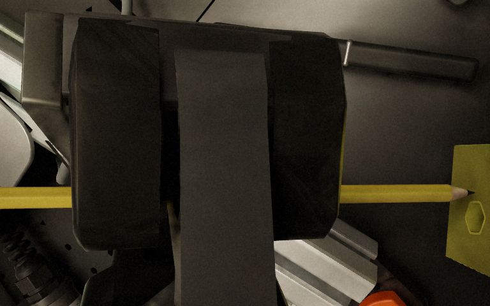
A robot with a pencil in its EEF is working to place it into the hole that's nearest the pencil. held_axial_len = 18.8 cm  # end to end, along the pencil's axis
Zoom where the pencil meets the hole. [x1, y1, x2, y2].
[370, 120, 490, 240]
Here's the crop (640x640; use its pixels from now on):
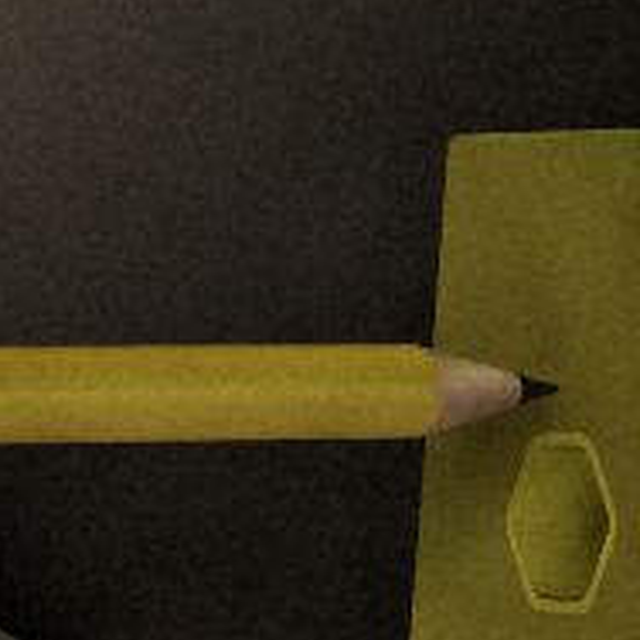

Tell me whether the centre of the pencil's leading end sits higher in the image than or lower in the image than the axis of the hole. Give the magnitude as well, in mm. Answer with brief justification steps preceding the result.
Leading end at [556, 389], hole at [559, 522]
Gap along the axis ≈ 0.3 mm
Pushed straight in, it lands at [559, 389]
Its miss has a component of 132.9 px up in the image
Scale that way ≈ 13.78 px/mm
Offset = 132.9 / 13.78 = 9.6 mm
Final answer: higher, 9.6 mm

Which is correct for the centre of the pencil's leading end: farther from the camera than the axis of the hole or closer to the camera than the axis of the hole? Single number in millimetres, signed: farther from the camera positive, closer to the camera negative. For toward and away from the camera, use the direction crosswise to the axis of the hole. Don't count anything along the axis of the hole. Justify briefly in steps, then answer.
Leading end at [556, 389], hole at [559, 522]
Gap along the axis ≈ 0.3 mm
Pushed straight in, it lands at [559, 389]
Its miss has a component of 4.0 px farther from the camera
Scale that way ≈ 7.88 px/mm
Offset = 4.0 / 7.88 = 0.5 mm
Final answer: 0.5

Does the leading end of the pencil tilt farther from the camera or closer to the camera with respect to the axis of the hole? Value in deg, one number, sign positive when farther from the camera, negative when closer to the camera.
10

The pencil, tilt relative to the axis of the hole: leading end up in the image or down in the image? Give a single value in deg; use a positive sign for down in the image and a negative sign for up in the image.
-5

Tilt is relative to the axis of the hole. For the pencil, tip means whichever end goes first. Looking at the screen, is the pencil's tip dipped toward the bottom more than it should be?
No
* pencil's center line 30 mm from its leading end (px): [187, 393]
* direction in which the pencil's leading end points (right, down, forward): [0.98, 0.01, 0.21]
